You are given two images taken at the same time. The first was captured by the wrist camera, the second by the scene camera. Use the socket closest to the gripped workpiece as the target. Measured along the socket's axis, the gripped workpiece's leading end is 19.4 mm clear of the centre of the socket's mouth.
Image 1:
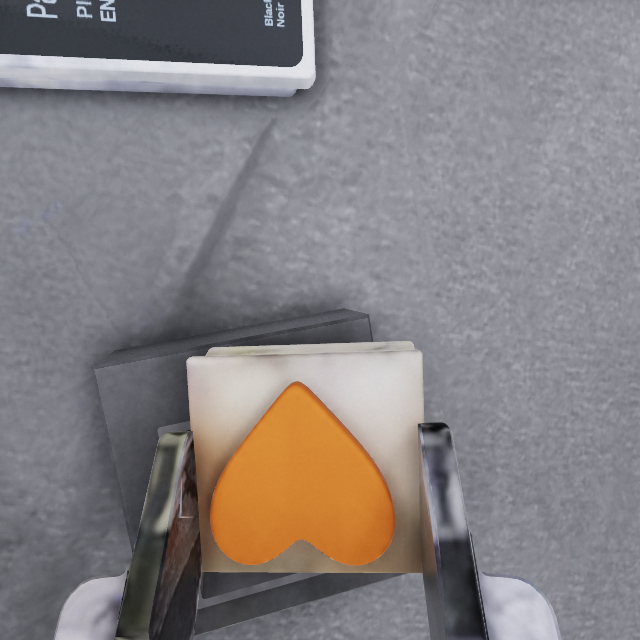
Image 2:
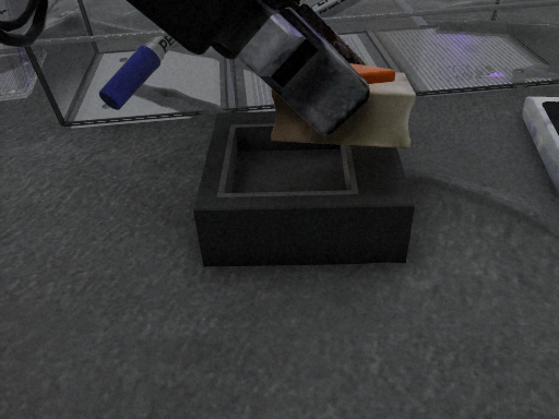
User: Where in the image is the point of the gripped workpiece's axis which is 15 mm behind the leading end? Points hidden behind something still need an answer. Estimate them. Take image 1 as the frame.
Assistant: (308, 460)

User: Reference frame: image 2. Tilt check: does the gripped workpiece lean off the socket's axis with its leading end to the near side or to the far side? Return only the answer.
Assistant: Near side

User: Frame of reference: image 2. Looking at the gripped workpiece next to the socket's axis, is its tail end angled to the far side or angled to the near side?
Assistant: Far side

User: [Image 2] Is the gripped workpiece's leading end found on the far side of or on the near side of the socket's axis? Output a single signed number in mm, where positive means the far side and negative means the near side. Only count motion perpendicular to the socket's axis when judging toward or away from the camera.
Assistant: -11

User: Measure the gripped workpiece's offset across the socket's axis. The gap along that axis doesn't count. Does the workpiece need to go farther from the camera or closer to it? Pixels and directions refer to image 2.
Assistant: Farther from the camera, by 11 mm.

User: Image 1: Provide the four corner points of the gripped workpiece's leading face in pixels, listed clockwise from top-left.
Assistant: (211, 347), (412, 340), (417, 530), (222, 530)

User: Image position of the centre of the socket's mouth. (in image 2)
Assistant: (287, 155)

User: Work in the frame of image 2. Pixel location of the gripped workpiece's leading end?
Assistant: (341, 127)

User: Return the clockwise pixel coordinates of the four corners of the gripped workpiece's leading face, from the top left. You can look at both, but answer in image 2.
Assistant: (288, 111), (400, 116), (410, 149), (270, 141)

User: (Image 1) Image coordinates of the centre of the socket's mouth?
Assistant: (276, 496)

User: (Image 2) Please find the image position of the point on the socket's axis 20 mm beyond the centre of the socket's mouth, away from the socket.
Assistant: (286, 114)

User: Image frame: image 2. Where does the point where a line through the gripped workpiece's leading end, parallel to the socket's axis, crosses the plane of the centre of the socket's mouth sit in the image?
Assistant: (340, 169)

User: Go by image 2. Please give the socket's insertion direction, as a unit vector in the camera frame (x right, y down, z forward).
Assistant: [0.04, 0.78, 0.62]

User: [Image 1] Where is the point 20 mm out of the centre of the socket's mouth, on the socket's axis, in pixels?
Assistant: (285, 531)

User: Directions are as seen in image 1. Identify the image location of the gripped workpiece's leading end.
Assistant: (314, 438)

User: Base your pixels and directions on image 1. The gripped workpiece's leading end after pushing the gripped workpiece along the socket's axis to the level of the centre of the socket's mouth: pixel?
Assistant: (301, 416)

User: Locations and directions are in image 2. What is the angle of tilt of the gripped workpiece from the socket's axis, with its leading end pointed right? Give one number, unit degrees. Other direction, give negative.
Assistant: -3

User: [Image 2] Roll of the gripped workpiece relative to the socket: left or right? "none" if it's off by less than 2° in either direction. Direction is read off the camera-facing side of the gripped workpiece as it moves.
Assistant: Left

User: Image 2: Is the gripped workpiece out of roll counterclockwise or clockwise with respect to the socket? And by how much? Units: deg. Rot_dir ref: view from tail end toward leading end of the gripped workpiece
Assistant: Clockwise, 7°

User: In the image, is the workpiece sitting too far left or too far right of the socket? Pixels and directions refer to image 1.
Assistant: Right

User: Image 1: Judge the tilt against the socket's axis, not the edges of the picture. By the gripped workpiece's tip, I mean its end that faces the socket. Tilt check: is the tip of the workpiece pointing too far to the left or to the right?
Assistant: right

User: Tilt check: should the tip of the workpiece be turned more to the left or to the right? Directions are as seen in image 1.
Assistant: left
